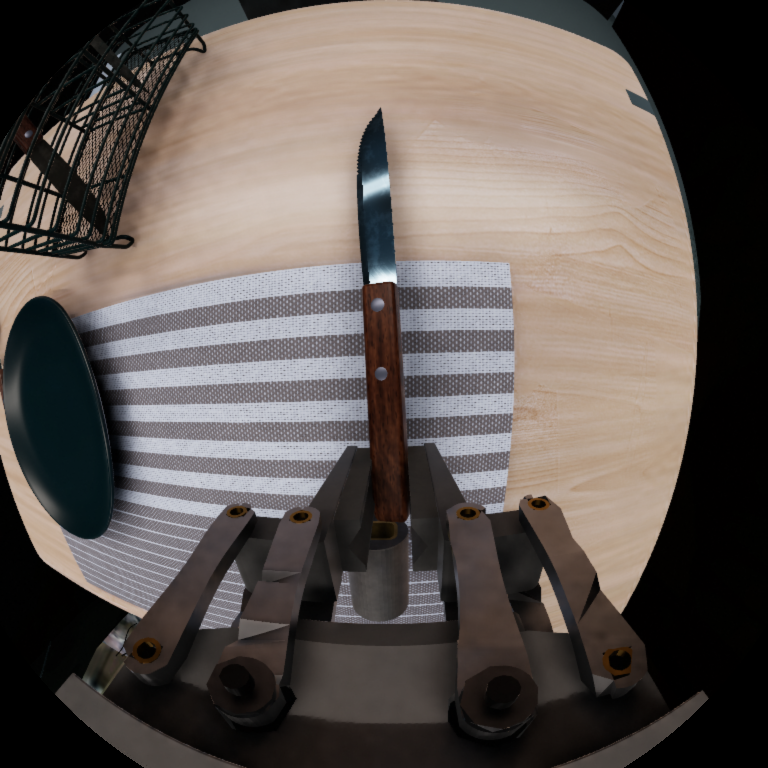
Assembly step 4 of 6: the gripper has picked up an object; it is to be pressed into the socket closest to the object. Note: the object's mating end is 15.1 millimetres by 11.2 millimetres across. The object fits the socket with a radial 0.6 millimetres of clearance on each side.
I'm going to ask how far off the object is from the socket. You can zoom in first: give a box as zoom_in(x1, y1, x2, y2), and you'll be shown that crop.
zoom_in(300, 380, 470, 550)
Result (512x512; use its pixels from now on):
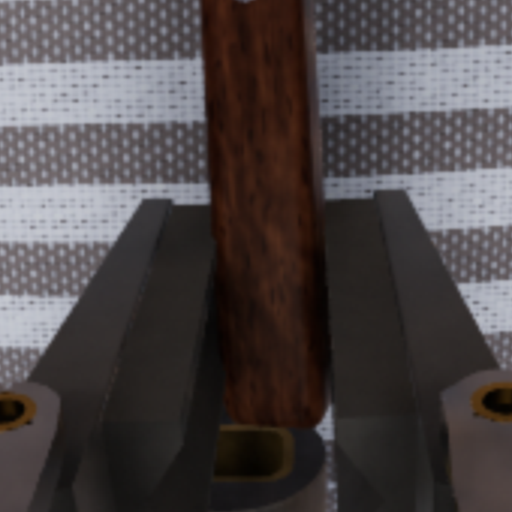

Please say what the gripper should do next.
Tilt the object's rear end 8° toward the camera, pivoting on its leading end. Turn it 14° counterclockwise, as seen from its rear end. Shift the object 7.6 mm left. Then push it straight in.

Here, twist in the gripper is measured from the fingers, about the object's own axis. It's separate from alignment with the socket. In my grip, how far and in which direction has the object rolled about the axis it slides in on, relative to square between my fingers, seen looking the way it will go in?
13° clockwise

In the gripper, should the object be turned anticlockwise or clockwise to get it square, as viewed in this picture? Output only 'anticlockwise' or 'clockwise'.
anticlockwise

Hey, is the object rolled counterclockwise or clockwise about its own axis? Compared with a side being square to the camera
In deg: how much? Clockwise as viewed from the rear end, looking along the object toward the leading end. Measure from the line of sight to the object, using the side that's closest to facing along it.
16° clockwise
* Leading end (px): [279, 419]
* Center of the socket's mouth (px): [228, 452]
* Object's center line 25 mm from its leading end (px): [270, 256]
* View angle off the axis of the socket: 55°
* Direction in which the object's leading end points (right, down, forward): [0.05, 1.00, 0.01]
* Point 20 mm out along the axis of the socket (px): [221, 336]
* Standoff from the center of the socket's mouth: 5.6 mm
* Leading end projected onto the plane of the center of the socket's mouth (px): [280, 450]
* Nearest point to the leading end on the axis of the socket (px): [226, 421]
